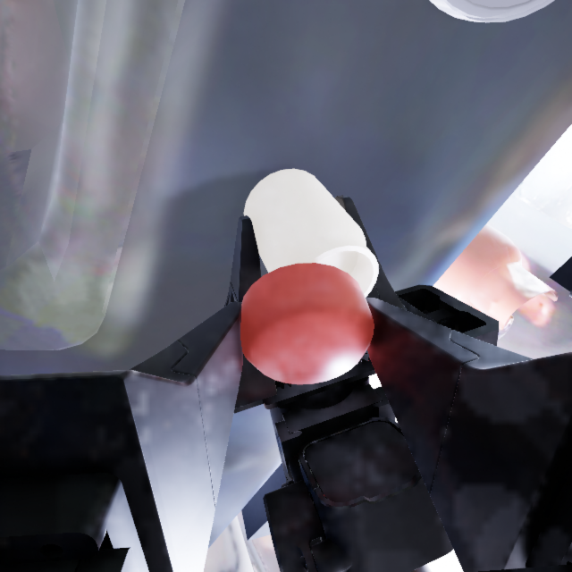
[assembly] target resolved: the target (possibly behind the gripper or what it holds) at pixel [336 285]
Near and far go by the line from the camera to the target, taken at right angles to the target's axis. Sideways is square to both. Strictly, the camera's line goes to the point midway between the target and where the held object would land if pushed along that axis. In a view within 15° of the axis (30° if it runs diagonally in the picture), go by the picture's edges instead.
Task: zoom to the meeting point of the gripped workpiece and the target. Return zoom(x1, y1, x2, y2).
zoom(120, 160, 410, 450)
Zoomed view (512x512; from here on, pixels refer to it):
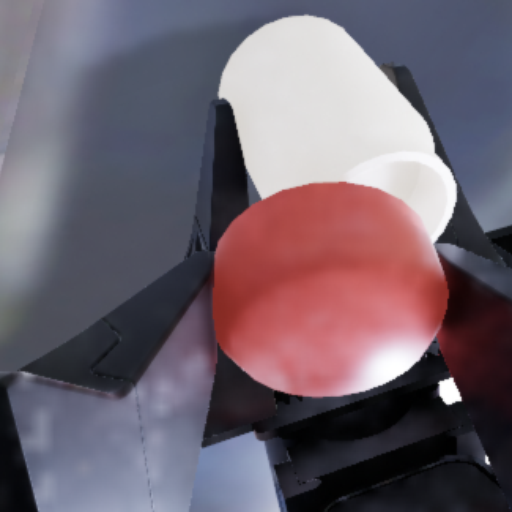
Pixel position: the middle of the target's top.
(381, 222)
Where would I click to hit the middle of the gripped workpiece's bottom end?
(323, 269)
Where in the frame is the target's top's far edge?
(403, 267)
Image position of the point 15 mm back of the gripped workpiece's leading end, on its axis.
(332, 332)
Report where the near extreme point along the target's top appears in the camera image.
(353, 167)
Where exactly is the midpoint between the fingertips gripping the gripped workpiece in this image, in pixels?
(312, 274)
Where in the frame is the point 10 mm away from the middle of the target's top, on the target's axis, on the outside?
(403, 255)
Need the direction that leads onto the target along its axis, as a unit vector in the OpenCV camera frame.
[-0.31, -0.63, 0.71]
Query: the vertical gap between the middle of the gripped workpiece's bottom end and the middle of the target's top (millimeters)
6.9 mm
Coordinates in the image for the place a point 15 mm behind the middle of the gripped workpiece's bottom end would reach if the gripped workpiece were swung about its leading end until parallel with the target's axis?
(353, 328)
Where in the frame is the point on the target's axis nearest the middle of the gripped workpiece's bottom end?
(396, 244)
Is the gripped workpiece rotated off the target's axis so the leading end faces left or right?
right
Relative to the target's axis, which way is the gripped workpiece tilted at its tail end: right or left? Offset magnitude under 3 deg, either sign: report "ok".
left
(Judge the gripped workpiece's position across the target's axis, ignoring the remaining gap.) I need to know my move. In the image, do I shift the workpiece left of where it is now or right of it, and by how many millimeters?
Right of it, 14.5 mm
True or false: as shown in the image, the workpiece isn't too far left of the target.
False
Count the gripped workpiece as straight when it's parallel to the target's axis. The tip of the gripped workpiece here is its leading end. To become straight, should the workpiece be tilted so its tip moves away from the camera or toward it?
It should be tilted so its tip moves toward the camera.
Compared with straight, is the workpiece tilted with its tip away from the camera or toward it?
It's tilted with its tip away from the camera.
